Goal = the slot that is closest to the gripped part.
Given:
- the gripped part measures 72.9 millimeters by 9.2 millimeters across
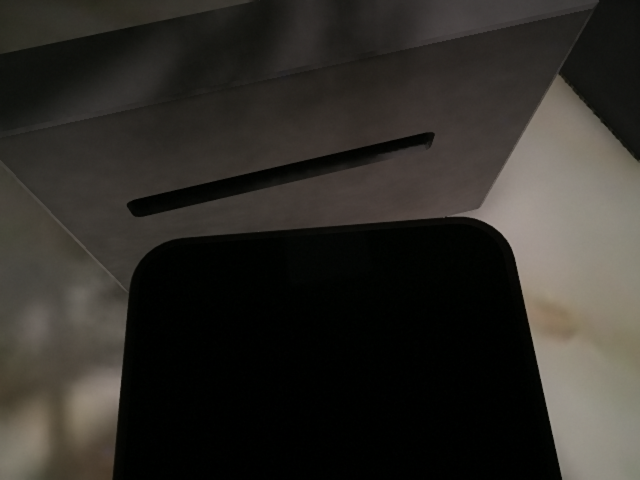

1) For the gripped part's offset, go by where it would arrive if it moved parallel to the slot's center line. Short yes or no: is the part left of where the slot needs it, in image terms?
No
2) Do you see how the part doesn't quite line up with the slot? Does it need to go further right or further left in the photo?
It needs to go further left.
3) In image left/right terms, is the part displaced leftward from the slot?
No
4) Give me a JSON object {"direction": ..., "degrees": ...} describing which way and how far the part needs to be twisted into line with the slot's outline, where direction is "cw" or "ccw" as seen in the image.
{"direction": "cw", "degrees": 2.5}
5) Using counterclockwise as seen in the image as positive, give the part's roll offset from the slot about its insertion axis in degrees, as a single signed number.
2.5
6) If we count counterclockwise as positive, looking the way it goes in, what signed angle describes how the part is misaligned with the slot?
2.5°
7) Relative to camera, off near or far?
Near
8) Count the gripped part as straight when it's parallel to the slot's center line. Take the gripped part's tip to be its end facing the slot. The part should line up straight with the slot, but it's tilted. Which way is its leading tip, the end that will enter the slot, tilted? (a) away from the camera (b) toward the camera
a
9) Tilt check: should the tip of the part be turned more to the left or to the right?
left
